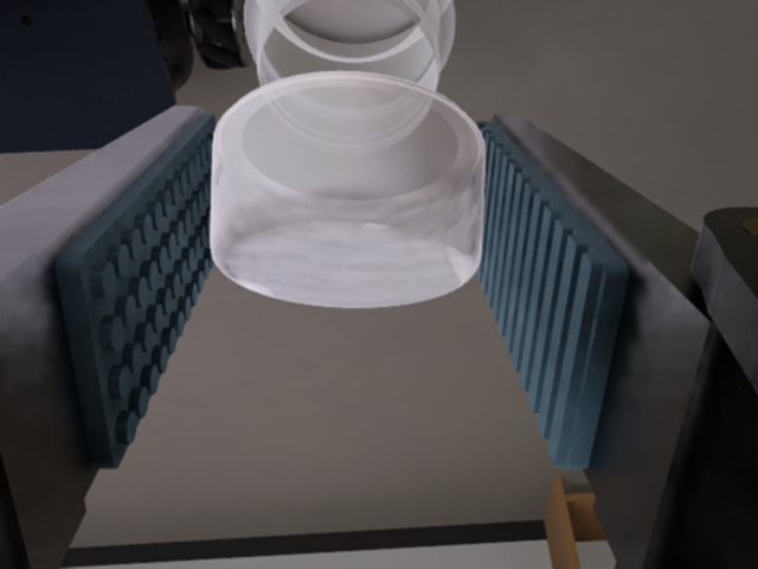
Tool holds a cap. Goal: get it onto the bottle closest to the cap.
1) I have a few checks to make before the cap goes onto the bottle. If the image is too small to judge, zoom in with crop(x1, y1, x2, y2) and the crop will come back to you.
crop(160, 0, 530, 370)
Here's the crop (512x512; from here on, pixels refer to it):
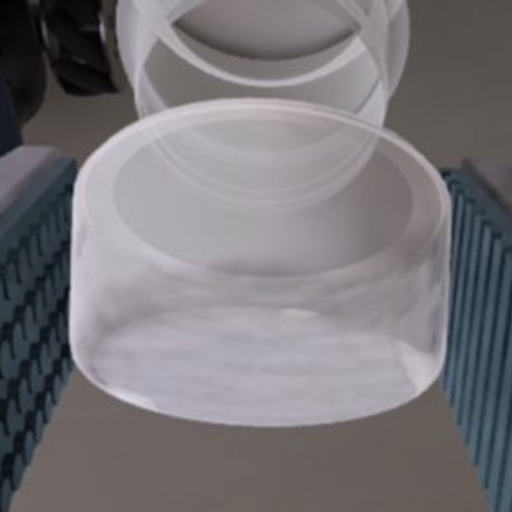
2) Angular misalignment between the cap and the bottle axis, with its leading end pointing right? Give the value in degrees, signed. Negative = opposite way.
1
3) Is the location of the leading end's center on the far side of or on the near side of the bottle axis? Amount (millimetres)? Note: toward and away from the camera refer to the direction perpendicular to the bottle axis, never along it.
Near side, 0.1 mm
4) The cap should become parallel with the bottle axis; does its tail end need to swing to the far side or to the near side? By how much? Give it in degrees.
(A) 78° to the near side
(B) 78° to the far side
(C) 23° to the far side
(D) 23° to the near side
D
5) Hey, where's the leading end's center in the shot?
x=264, y=210
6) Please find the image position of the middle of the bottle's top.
x=261, y=101
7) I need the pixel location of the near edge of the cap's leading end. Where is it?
x=264, y=91
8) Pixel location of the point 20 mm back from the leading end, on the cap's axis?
x=258, y=373
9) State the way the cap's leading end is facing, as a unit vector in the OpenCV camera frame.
[0.02, -0.94, 0.33]
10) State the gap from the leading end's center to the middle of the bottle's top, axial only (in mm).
24.2 mm
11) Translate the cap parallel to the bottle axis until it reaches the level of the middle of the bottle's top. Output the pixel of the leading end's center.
x=265, y=100
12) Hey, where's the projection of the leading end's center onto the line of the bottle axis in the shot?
x=260, y=210
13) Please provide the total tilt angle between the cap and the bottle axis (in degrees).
23°
